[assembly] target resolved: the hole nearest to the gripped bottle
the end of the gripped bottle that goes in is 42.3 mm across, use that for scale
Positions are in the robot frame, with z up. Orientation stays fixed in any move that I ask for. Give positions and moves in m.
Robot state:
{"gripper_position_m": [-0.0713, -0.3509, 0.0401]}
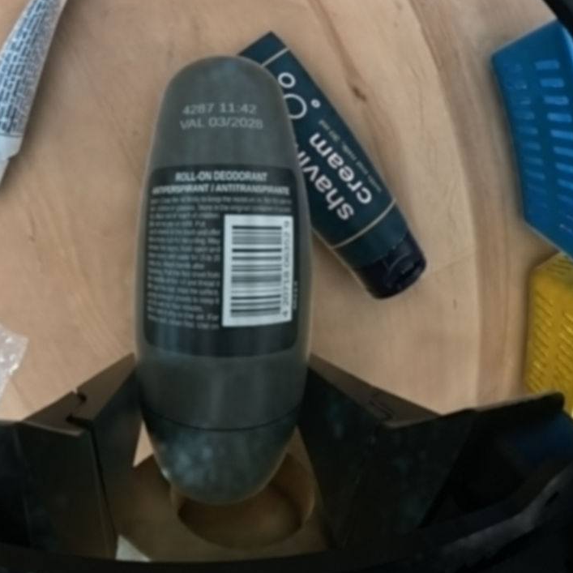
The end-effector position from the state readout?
[-0.0713, -0.3509, 0.0401]
